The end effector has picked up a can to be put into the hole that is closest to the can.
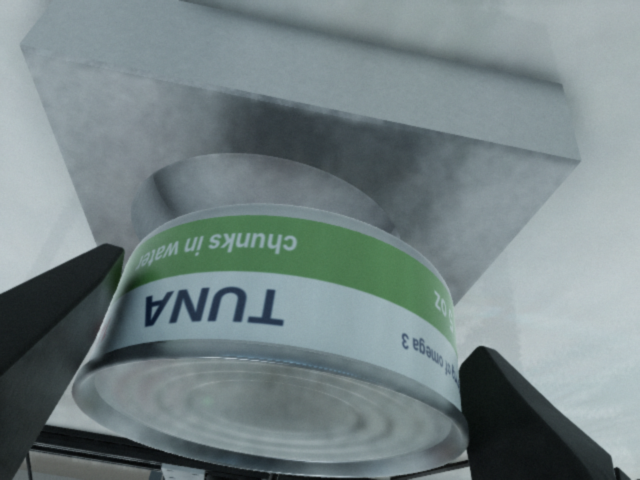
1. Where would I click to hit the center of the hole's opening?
(266, 249)
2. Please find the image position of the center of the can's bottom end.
(291, 298)
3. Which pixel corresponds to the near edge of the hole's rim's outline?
(279, 157)
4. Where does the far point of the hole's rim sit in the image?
(258, 307)
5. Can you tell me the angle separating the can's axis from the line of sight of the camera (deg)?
61
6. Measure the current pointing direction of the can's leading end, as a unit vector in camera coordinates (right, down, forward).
[0.10, -0.80, 0.59]
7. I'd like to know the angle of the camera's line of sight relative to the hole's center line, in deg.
58
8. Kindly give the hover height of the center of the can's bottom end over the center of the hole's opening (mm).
25
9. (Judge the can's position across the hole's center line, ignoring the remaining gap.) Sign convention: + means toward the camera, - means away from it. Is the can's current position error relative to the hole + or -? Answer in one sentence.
The error is +.
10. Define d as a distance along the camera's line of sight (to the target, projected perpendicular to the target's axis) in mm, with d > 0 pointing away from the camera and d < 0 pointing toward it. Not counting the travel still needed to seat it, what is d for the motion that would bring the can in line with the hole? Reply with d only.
17
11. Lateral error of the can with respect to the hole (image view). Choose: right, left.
Right
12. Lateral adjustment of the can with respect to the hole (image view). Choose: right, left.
Left
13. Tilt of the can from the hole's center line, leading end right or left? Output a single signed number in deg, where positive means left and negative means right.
1
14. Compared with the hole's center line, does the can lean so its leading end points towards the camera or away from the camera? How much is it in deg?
1° away
